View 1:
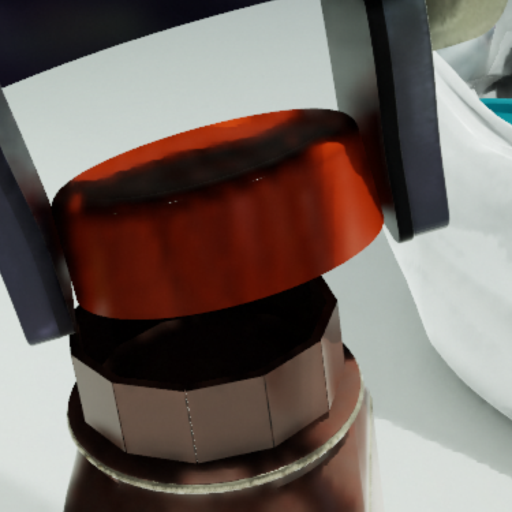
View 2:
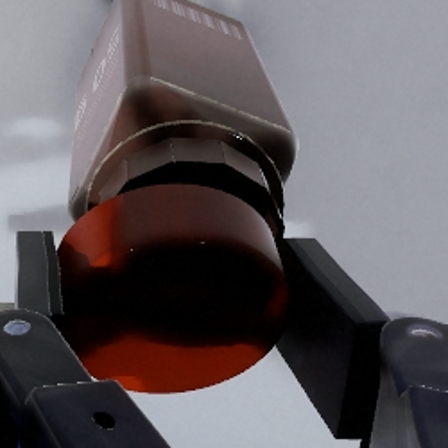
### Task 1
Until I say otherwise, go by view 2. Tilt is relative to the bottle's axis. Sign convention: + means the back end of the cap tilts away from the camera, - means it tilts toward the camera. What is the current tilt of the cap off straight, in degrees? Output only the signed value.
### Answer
+10
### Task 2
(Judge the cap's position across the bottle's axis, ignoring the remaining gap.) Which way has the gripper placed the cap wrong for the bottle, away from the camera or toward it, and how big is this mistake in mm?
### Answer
Away from the camera, 1.0 mm.
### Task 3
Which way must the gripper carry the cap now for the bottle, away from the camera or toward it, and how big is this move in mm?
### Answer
Toward the camera, 1.0 mm.
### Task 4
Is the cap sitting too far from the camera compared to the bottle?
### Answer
Yes
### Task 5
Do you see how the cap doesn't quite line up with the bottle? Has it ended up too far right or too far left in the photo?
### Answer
It's ended up too far left.
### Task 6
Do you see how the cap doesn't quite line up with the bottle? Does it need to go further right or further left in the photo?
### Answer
It needs to go further right.
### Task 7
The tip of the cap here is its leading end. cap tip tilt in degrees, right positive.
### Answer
-3
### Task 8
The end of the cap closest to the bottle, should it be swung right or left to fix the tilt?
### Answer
It should be swung right.
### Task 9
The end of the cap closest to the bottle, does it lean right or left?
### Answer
It leans left.
